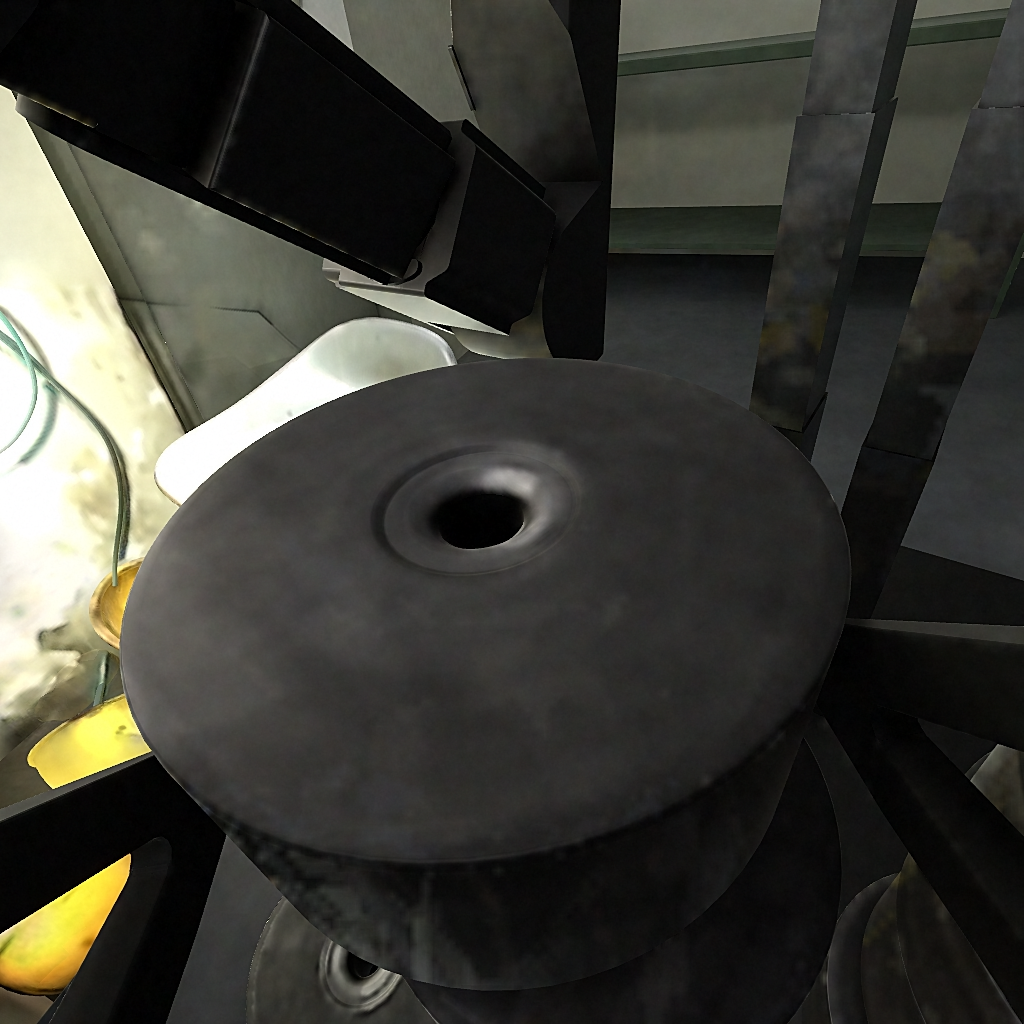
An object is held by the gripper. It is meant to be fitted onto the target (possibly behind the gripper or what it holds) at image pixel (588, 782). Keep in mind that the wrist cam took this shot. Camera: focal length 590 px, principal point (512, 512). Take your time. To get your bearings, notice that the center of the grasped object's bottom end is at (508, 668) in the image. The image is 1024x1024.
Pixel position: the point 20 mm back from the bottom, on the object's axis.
(494, 596)
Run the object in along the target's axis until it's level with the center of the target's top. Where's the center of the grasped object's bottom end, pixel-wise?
(524, 758)
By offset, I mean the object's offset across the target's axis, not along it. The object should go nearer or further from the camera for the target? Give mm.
Nearer, 7.0 mm.
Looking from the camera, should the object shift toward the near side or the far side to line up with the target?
Near side
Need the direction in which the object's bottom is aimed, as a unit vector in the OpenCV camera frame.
[0.11, 0.77, 0.62]
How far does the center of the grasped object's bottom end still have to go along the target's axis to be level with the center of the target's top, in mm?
32.7 mm
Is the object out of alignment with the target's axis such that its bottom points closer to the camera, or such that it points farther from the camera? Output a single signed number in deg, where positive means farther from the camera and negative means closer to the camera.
0
